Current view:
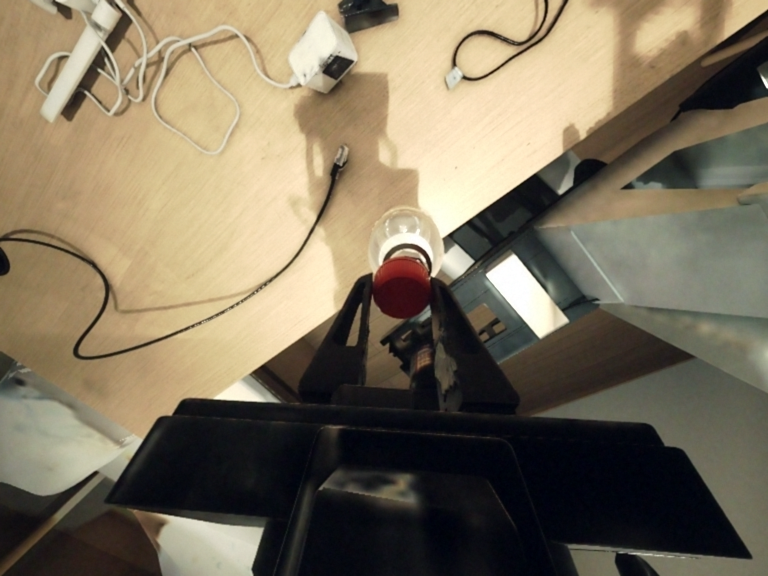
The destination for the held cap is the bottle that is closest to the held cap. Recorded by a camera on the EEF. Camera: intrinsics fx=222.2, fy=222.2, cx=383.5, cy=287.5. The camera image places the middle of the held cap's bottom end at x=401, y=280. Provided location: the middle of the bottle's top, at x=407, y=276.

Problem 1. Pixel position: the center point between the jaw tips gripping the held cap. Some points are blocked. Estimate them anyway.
x=401, y=282

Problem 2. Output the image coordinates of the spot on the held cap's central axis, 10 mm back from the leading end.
x=401, y=291

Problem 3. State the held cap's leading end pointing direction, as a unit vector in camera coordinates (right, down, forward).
[0.05, -0.56, 0.83]

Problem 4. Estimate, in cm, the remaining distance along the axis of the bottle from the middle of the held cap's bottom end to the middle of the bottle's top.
0.66 cm

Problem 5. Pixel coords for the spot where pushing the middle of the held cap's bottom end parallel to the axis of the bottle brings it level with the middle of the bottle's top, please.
x=401, y=277

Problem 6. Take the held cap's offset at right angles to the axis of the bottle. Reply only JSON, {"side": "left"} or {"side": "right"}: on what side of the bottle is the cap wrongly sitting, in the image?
{"side": "left"}

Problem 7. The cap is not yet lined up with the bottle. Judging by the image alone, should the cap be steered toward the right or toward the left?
Toward the right

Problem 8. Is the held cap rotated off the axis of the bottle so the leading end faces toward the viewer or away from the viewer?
Toward

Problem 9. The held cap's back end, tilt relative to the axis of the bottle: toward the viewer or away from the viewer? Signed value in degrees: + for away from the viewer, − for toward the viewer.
+11.4

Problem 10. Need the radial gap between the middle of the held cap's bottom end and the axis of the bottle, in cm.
0.38
